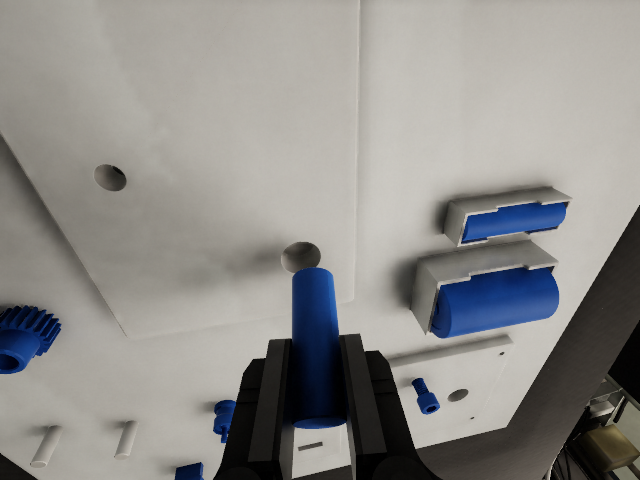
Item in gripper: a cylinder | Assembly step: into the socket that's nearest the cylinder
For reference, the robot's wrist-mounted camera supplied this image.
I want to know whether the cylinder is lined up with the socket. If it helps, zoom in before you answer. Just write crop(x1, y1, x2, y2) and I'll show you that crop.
crop(230, 190, 480, 440)
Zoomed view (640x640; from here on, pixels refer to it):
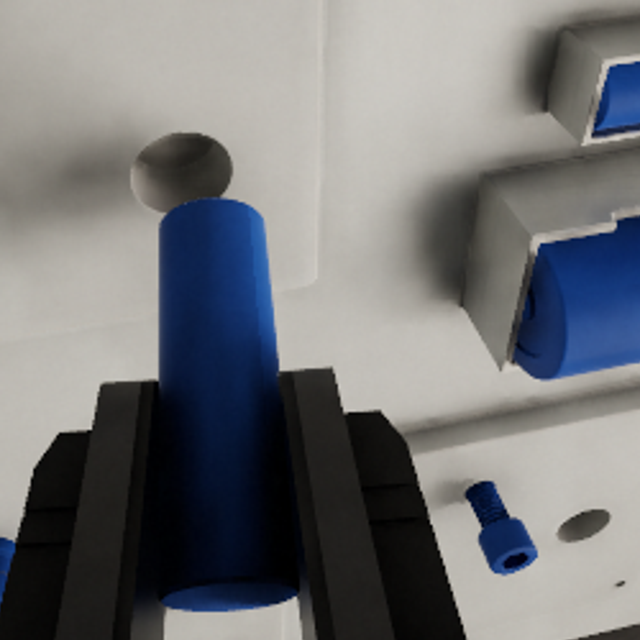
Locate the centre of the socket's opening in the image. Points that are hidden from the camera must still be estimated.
[182, 175]
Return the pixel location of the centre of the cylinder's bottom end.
[211, 226]
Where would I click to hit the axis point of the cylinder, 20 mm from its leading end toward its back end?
[217, 350]
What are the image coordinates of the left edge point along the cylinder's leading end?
[159, 232]
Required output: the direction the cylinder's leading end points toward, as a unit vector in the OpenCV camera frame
[-0.06, -0.75, 0.66]
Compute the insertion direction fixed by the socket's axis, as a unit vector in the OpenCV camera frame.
[-0.18, -0.54, 0.82]
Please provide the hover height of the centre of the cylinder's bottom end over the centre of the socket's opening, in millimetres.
14.0
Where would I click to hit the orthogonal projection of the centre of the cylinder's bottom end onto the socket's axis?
[194, 230]
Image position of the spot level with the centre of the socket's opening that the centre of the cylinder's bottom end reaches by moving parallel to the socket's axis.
[198, 172]
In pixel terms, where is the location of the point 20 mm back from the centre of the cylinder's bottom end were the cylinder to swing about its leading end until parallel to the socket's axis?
[237, 325]
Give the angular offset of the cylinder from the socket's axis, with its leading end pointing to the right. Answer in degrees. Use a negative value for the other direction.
9
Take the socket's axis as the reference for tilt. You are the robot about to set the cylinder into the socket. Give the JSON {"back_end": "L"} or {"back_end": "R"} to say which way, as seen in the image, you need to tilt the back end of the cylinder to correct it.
{"back_end": "R"}
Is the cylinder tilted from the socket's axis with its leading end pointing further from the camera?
No
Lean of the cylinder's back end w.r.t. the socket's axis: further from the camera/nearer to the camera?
Further
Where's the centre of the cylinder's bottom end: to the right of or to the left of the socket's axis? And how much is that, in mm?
2.7 mm right
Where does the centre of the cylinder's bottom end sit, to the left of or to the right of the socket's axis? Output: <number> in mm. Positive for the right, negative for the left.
2.7
